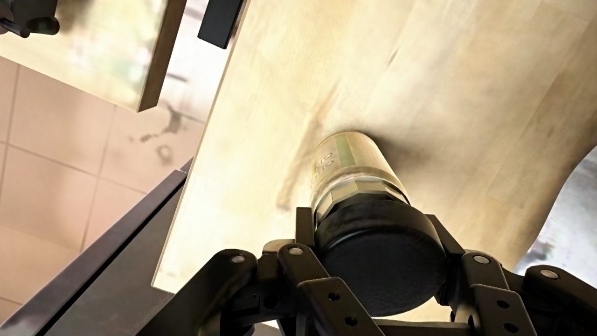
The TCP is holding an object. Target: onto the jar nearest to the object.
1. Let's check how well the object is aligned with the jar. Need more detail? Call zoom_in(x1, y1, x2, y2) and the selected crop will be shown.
zoom_in(260, 116, 480, 336)
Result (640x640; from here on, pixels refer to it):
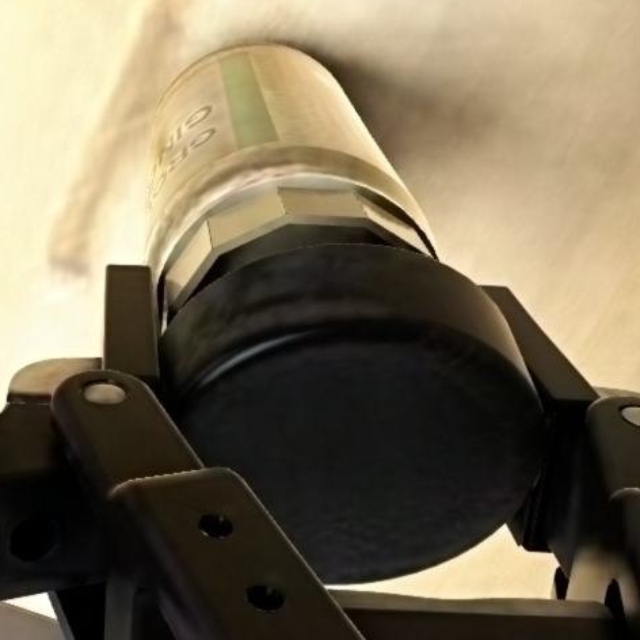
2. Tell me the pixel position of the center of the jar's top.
(311, 353)
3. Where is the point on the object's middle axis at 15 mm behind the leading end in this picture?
(346, 469)
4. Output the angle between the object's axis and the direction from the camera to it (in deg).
45°
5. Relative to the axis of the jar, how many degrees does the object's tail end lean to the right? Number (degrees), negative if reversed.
-5
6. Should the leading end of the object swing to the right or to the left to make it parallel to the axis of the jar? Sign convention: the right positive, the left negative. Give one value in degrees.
-5
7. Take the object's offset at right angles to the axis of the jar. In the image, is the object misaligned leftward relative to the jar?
No
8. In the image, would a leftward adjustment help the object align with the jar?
Yes
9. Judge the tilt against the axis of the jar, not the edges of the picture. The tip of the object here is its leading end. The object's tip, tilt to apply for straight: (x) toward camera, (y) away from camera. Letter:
y
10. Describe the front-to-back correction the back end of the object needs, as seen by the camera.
Leaning toward the camera
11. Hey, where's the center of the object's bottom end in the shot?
(328, 381)
